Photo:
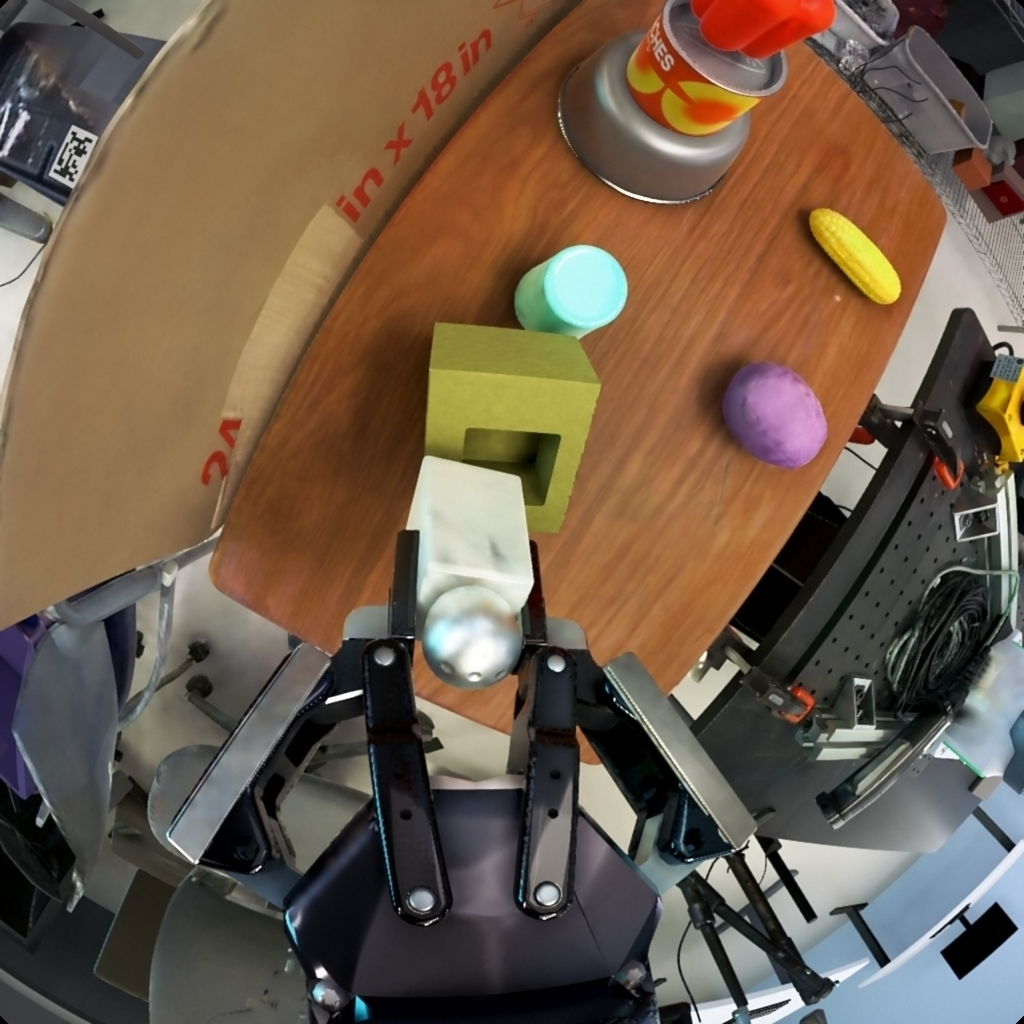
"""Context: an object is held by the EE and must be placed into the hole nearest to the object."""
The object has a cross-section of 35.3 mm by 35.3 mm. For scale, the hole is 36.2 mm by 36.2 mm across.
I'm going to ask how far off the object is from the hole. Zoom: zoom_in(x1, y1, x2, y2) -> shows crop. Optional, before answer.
zoom_in(280, 320, 710, 750)
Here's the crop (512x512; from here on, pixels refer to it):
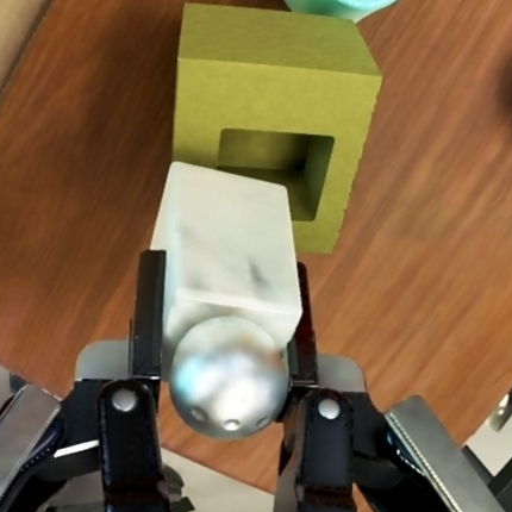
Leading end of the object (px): (215, 222)
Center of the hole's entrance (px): (271, 177)
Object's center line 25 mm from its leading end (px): (218, 269)
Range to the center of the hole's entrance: 19.3 cm
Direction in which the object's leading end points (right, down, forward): [-0.12, -0.52, 0.85]
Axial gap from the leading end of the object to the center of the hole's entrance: 17.8 mm
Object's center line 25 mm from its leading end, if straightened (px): (216, 283)
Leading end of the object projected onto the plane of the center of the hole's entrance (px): (214, 186)
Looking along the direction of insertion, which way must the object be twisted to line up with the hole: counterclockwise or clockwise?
counterclockwise
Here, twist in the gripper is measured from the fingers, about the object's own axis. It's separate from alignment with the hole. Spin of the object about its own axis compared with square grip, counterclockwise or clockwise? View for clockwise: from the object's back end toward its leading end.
Clockwise
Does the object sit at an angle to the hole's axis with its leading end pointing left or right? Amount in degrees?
2 degrees left
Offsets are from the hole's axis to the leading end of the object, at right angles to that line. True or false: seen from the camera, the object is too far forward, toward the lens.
False
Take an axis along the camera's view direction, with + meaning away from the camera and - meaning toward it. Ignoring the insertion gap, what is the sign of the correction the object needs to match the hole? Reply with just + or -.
-
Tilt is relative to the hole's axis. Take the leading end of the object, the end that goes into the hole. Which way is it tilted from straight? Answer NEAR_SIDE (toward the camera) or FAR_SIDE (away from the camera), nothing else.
FAR_SIDE
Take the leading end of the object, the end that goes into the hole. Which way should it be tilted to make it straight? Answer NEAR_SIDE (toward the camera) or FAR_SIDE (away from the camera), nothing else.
NEAR_SIDE
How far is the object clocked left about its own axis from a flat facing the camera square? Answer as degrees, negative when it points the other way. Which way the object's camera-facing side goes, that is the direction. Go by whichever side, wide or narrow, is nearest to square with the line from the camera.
-18
